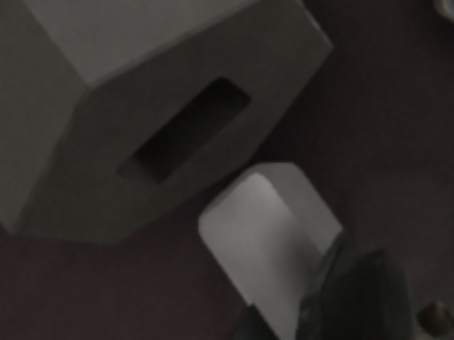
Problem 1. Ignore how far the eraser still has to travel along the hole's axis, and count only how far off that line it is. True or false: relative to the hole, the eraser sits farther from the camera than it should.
True

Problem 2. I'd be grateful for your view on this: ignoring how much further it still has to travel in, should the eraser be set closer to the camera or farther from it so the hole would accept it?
closer

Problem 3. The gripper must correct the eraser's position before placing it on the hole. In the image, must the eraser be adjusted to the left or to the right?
To the left

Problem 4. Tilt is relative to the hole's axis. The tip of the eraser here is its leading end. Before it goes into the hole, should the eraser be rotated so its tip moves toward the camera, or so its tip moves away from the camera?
It should be rotated so its tip moves away from the camera.

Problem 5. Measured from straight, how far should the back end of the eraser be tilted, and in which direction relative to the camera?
3°, toward the camera

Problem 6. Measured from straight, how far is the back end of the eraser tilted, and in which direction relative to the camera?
3°, away from the camera

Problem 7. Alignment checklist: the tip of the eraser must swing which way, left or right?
left

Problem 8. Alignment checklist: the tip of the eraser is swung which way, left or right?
right
